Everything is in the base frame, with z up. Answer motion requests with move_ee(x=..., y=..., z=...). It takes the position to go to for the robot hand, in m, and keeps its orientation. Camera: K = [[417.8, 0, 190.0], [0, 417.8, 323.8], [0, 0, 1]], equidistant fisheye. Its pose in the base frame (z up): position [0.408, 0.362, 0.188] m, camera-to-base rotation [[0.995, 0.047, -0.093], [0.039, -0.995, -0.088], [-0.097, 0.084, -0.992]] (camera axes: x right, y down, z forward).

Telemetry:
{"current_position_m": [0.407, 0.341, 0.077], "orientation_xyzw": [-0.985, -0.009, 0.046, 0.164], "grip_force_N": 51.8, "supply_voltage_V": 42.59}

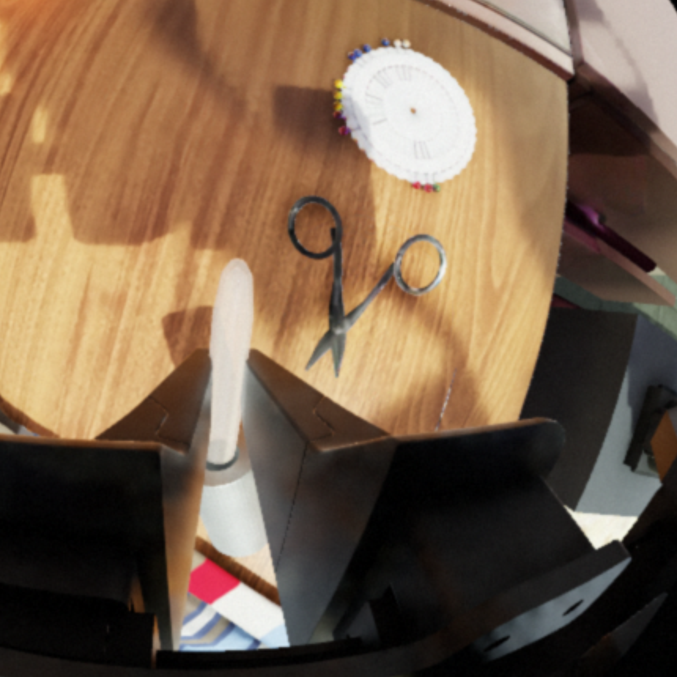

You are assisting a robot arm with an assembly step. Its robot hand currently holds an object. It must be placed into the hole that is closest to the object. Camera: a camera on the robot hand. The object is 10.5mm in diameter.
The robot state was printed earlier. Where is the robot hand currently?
[0.407, 0.341, 0.077]
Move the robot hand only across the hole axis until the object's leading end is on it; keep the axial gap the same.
move_ee(x=0.407, y=0.341, z=0.077)
